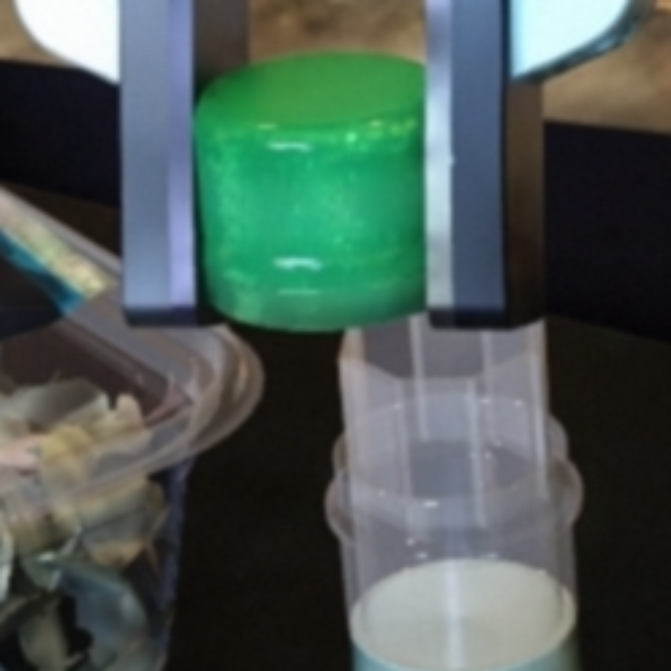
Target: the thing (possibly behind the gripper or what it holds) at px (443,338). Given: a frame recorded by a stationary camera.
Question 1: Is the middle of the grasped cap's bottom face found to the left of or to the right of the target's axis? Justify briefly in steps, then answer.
Leading end at [334, 282], target at [443, 338]
Gap along the axis ≈ 7.7 mm
Pushed straight on, it lands at [340, 353]
Its miss has a component of 103.6 px to the left
Scale that way ≈ 10.28 px/mm
Offset = 103.6 / 10.28 = 10.1 mm
So: Left
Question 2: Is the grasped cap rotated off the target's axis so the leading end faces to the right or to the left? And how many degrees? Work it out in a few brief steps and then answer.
Leading end at [334, 282]
10 mm back along its center line: [327, 185]
If it were straight, that would be at [325, 188]
The difference has a component of 2.4 px to the right
At about 10.51 px/mm, that's 2.4 / 10.51 = 0.2 mm
Its top leans asin(0.2 / 10) = 1° that way, so its leading end points to the left
So: Left, 1°
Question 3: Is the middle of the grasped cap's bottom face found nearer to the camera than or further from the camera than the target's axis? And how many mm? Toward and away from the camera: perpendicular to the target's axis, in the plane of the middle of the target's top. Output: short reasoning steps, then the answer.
Leading end at [334, 282], target at [443, 338]
Gap along the axis ≈ 7.7 mm
Pushed straight on, it lands at [340, 353]
Its miss has a component of 6.9 px nearer to the camera
Scale that way ≈ 4.58 px/mm
Offset = 6.9 / 4.58 = 1.5 mm
So: Nearer, 1.5 mm
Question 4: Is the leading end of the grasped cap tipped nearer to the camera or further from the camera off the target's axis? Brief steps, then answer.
If it were straight, the grasped cap would be seen about 65° from end-on
It's seen about 68° from end-on
Its top leans 68 - 65 = 3° further from the camera, so its leading end points nearer to the camera
So: Nearer
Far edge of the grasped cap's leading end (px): [331, 236]
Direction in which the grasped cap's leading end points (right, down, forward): [0.09, 0.92, 0.39]
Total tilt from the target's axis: 4°
